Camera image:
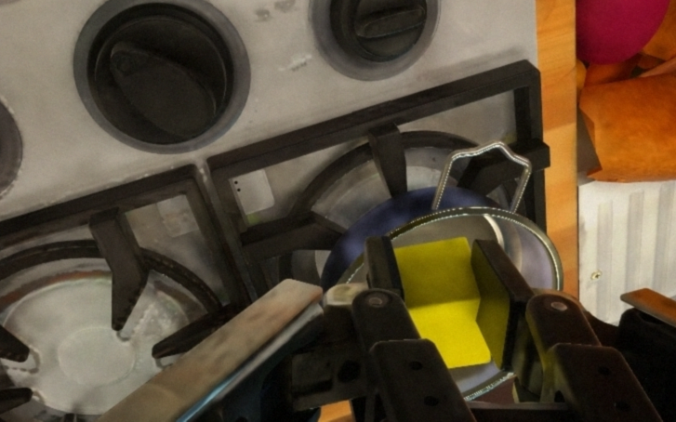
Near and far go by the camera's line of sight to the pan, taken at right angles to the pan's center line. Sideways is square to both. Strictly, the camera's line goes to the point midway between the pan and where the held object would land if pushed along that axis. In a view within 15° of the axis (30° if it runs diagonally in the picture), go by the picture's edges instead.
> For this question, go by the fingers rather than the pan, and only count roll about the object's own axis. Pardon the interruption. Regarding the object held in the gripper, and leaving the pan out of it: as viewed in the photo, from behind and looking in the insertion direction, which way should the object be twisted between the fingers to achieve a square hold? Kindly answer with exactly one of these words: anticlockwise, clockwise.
clockwise
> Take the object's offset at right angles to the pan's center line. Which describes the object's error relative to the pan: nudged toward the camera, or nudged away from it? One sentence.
It's nudged toward the camera.
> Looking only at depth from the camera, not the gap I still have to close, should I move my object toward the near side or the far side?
Toward the far side.
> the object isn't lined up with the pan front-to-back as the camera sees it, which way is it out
forward, toward the camera
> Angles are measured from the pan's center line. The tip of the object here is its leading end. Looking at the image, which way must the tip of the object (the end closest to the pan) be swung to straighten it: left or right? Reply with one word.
left
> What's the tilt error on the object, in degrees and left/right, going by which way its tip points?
14° right
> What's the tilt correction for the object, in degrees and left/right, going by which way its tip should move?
14° left
